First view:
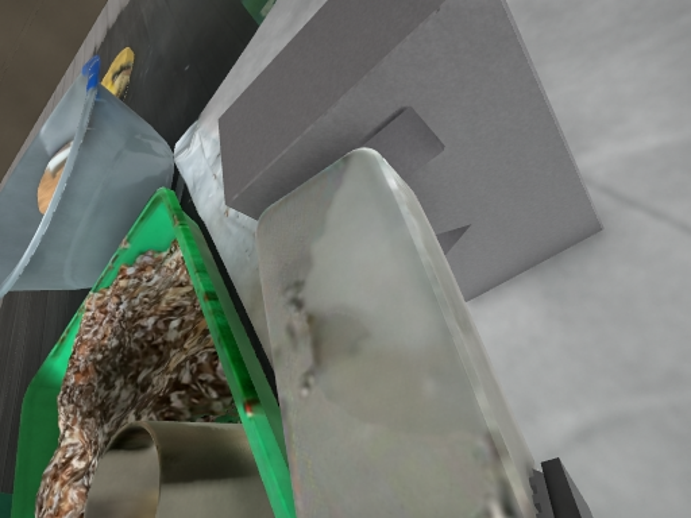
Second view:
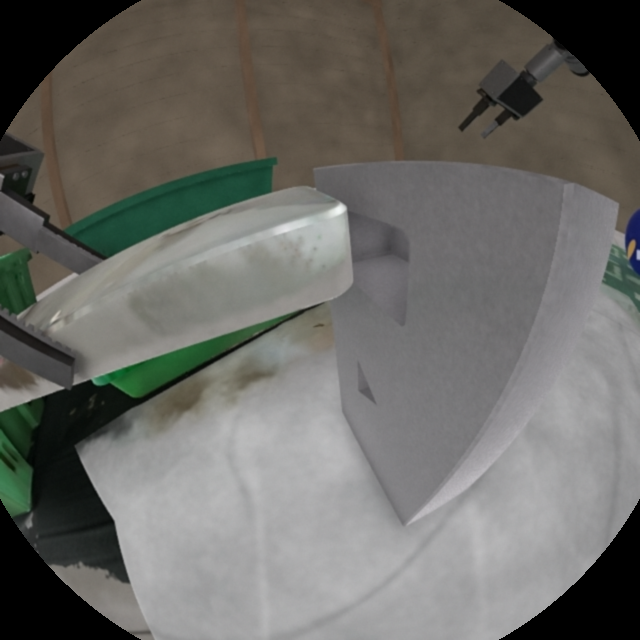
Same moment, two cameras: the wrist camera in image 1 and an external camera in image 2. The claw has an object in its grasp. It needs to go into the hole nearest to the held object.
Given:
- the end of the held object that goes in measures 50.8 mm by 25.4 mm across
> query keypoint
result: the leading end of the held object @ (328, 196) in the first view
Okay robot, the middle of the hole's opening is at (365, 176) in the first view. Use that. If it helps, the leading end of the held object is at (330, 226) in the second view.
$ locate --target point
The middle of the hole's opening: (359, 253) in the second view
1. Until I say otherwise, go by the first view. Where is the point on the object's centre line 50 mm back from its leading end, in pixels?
(367, 334)
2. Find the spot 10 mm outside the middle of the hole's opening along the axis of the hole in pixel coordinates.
(373, 196)
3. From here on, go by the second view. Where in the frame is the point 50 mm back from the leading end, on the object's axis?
(189, 268)
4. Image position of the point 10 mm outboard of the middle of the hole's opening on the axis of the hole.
(330, 260)
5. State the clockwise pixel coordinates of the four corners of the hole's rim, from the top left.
(327, 204), (409, 231), (404, 329), (334, 265)
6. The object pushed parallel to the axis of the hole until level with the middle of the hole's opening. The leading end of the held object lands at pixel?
(342, 224)
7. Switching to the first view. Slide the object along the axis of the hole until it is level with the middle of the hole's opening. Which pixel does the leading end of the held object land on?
(325, 186)
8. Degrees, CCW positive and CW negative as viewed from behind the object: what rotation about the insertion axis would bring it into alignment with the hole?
6°
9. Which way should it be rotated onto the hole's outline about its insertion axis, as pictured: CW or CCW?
CCW
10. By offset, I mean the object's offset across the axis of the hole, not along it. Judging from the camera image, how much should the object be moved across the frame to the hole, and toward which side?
13.9 mm toward the right
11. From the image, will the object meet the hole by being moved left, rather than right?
No
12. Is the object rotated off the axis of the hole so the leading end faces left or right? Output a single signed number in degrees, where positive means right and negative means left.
1
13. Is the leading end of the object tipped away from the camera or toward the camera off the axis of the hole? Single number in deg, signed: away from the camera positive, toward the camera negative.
-3
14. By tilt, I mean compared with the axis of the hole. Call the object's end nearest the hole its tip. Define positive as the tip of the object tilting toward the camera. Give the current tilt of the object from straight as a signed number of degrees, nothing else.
3
